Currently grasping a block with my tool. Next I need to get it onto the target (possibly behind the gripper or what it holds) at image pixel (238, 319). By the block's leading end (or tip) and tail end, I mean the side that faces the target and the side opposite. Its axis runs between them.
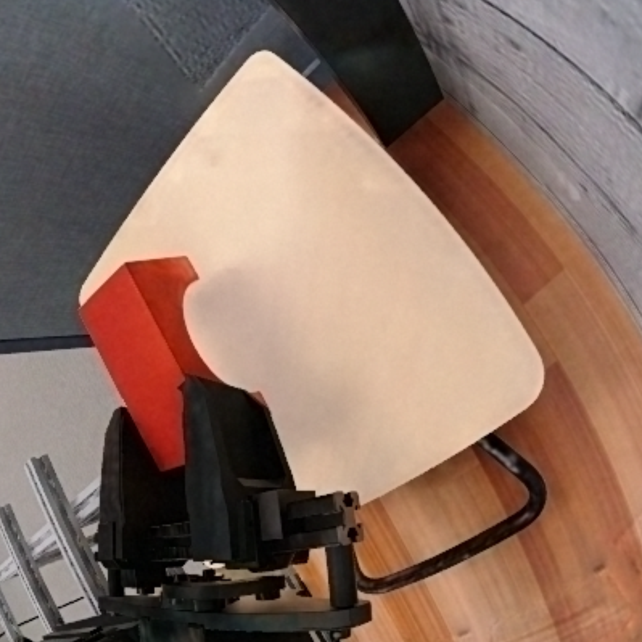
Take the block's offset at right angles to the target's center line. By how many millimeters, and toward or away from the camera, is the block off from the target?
8.6 mm away from the camera.

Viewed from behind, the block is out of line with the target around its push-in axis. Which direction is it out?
Clockwise

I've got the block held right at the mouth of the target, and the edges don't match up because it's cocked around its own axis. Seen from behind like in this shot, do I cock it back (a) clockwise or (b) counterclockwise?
b

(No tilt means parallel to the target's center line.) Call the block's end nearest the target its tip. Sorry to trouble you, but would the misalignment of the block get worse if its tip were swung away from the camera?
Yes

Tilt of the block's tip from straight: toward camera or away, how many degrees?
Away, 3.7°

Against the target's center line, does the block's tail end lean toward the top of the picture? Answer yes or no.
no

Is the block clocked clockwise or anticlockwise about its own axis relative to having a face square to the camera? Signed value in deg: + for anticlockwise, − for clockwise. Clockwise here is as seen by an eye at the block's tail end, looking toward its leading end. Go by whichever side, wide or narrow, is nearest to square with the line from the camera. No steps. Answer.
7.1
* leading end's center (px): (201, 350)
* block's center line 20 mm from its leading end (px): (164, 365)
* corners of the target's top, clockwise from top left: (261, 42), (565, 397), (206, 572), (71, 290)
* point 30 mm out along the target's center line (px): (180, 320)
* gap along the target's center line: 11.0 mm
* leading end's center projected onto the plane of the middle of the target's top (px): (220, 348)
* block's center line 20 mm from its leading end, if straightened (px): (160, 354)
